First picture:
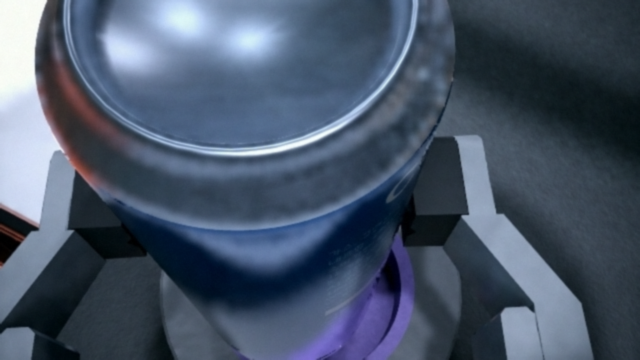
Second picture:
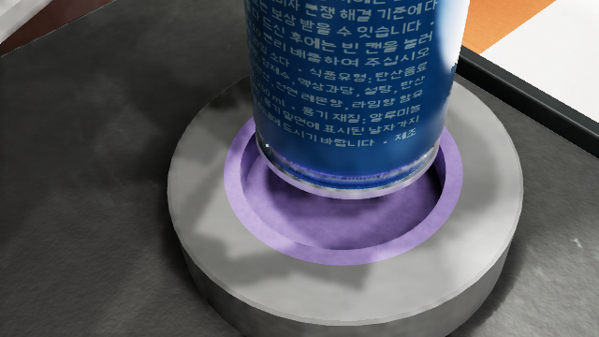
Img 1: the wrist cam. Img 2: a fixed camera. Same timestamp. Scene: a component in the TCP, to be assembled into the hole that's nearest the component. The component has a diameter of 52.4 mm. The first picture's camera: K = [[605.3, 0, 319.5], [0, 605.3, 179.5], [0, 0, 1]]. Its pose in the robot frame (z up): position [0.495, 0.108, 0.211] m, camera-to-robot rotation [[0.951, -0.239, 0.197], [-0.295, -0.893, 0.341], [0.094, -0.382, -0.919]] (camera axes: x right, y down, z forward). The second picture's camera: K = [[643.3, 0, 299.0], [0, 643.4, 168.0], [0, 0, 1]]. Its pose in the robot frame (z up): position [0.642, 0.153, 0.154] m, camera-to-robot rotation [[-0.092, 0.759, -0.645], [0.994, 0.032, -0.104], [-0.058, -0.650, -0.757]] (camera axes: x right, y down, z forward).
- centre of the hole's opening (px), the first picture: x=314, y=281
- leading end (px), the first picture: x=288, y=283
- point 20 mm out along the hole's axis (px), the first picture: x=319, y=265
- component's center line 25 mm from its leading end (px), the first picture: x=284, y=261
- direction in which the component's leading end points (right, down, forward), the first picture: [-0.01, 0.40, 0.92]
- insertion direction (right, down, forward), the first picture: [-0.09, 0.38, 0.92]
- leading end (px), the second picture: x=346, y=132
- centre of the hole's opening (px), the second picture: x=341, y=163
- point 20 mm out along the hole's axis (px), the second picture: x=341, y=112
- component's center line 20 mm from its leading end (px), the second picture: x=350, y=75
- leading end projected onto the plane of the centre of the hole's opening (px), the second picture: x=346, y=141
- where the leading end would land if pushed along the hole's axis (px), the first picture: x=287, y=285
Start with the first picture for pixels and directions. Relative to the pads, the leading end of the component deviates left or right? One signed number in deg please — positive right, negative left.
0
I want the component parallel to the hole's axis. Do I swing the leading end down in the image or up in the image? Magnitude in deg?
1° up
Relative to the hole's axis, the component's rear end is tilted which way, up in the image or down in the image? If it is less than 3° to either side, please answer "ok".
ok
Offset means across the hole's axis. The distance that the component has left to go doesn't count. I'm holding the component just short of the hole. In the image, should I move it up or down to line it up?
up
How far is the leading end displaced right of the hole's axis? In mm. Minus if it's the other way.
-8.6
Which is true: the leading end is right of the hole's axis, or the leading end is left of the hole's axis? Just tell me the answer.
left
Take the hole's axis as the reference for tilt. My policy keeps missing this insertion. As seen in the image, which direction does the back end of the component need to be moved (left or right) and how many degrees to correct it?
Right, 5 degrees
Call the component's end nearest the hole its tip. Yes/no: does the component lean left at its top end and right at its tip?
yes
